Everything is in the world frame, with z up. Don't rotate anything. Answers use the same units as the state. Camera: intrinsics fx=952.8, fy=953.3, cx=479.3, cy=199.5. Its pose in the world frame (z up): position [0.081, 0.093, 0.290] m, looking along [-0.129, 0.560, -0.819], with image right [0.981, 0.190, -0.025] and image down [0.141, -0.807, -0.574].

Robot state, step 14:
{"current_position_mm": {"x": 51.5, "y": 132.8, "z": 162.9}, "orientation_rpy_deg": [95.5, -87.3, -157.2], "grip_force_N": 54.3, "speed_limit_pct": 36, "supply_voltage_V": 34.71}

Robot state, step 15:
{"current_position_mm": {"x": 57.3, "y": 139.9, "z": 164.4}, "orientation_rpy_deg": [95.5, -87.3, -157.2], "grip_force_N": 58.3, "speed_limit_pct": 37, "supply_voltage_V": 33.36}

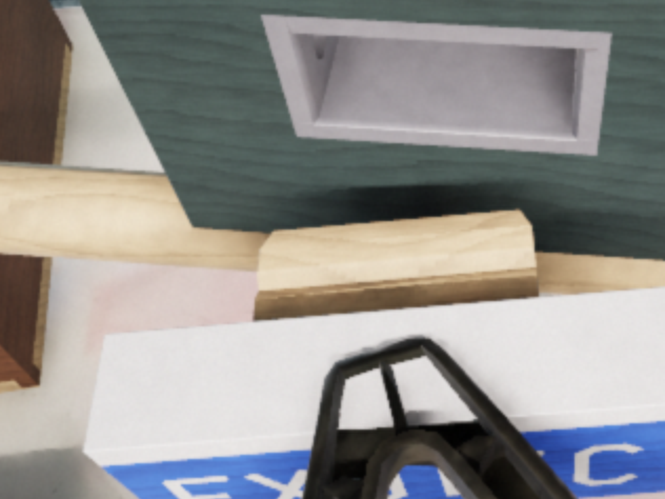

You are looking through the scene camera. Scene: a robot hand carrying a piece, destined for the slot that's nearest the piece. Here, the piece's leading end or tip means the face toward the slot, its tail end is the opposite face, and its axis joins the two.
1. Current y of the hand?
139.9 mm
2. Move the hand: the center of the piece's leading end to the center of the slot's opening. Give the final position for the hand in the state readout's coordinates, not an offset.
{"x": 59.9, "y": 159.4, "z": 179.8}
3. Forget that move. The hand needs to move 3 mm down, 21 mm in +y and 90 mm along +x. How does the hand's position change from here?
{"x": 90.0, "y": 21.0, "z": -3.0}
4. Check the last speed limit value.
37%
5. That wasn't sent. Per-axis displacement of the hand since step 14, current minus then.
{"x": 5.8, "y": 7.1, "z": 1.5}
